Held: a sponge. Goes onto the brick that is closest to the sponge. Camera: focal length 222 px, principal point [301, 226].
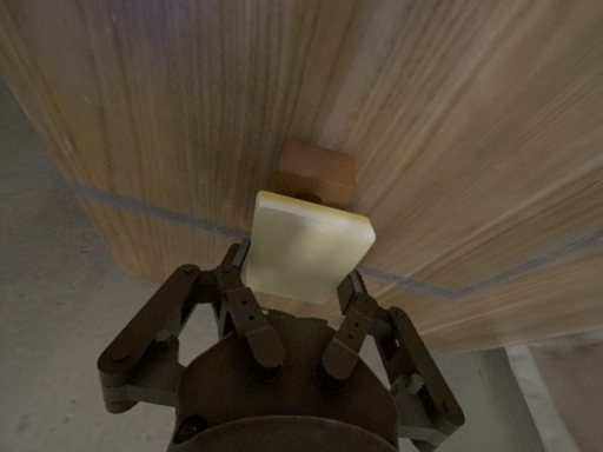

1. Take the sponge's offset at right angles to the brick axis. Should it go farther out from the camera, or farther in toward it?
Farther in toward the camera, 8.6 mm.

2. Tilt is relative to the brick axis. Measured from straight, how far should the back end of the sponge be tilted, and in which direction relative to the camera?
2.5°, away from the camera
